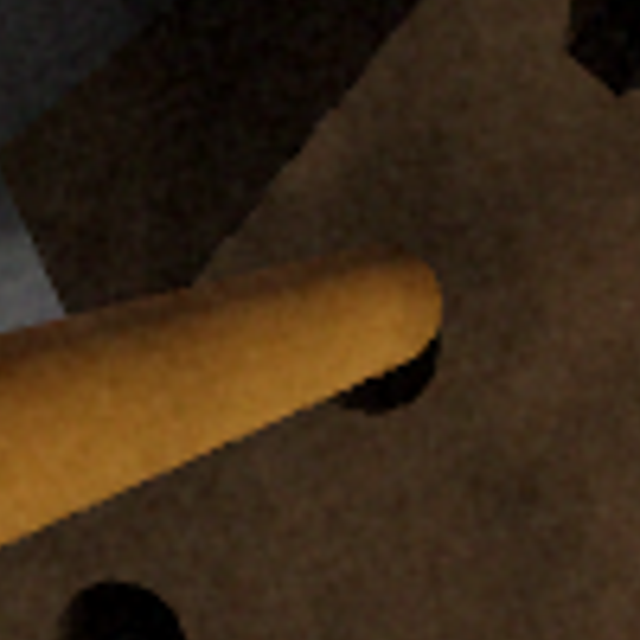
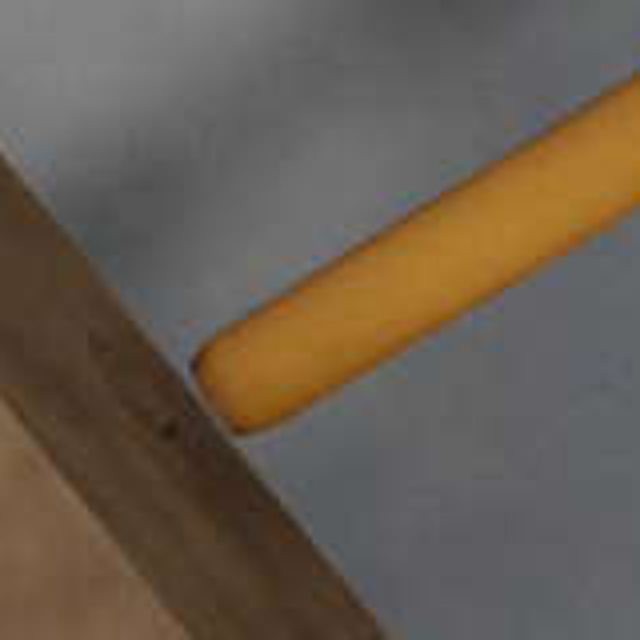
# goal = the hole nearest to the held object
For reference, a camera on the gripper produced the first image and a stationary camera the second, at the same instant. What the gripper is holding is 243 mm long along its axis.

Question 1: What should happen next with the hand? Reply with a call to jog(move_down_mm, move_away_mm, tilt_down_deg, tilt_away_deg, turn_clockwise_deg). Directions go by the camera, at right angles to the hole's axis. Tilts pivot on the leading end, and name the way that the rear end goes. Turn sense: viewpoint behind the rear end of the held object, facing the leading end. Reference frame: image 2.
jog(-3.6, -0.4, -9, -5, 0)
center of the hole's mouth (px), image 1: (369,343)
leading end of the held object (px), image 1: (388,302)
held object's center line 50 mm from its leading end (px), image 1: (163,379)
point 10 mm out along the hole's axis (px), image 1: (329,391)
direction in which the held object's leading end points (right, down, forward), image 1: [0.16, 0.11, 0.98]
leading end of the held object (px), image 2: (214,399)
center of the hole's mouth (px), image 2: (133,387)
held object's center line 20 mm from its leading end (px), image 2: (505,221)
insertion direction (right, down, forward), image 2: [-0.74, 0.65, 0.19]
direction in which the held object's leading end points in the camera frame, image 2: [-0.84, 0.53, 0.12]
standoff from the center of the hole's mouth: 0.0032 m
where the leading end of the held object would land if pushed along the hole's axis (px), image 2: (173,433)
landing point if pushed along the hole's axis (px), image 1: (400,288)
